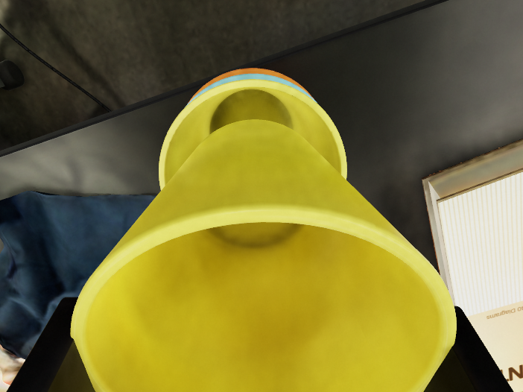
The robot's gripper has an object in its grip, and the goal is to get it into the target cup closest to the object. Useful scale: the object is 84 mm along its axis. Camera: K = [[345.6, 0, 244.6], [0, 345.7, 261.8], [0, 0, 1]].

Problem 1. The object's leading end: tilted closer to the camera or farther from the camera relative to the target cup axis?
closer
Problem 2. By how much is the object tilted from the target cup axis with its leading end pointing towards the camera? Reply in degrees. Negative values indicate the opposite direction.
4
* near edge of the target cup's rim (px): (250, 86)
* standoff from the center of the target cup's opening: 6.7 mm
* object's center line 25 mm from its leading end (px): (254, 222)
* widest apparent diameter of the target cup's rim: 177 px
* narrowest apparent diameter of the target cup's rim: 167 px
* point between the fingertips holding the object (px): (258, 301)
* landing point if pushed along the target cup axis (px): (253, 183)
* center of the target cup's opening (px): (252, 184)
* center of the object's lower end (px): (253, 189)
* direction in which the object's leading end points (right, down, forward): [0.00, -0.62, 0.78]
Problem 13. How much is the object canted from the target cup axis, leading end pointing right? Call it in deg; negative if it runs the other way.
0
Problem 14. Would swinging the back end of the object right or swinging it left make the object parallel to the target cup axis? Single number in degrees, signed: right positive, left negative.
0
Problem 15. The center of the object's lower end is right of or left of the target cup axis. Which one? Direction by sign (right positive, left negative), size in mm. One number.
0.5
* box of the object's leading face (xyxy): [185, 118, 322, 245]
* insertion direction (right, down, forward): [0.01, -0.56, 0.83]
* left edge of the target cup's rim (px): (165, 187)
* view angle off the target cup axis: 22 degrees
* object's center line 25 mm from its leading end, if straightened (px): (254, 218)
